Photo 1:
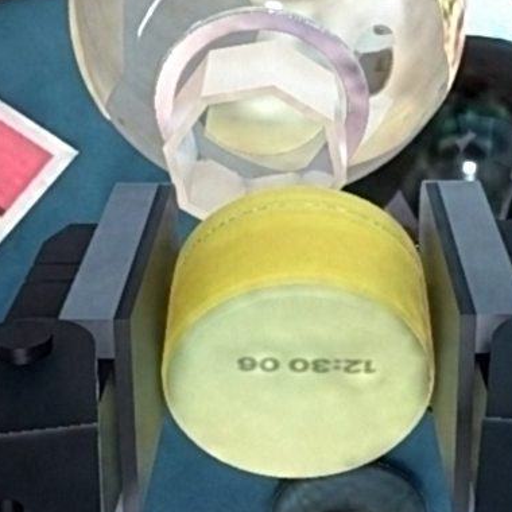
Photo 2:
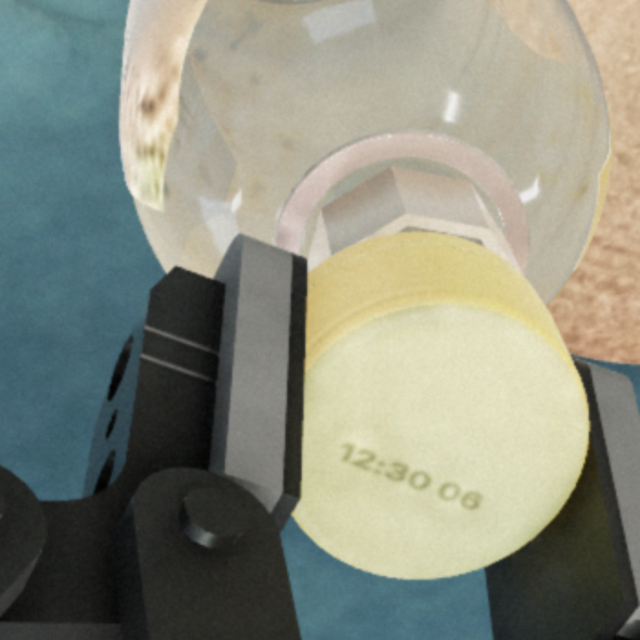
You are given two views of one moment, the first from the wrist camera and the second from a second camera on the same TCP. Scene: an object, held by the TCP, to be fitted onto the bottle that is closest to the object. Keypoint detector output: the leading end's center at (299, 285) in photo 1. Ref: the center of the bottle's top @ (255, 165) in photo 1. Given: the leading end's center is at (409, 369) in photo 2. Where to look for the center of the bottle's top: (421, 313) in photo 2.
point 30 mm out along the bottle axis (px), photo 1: (242, 306)
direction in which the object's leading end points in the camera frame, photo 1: [-0.05, -0.51, 0.86]
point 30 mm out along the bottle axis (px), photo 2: (465, 449)
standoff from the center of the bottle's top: 22.5 mm
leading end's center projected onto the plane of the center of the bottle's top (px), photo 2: (381, 274)
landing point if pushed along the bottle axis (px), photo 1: (302, 183)
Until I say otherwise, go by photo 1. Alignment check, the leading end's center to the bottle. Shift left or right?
left
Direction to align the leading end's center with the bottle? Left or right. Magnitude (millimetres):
left, 6.5 mm
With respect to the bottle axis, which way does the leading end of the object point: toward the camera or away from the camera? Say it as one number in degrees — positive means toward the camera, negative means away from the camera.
2
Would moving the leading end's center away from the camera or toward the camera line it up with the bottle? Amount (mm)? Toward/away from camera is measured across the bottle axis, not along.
toward, 2.4 mm
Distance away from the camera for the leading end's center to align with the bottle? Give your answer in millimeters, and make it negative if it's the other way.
-2.4
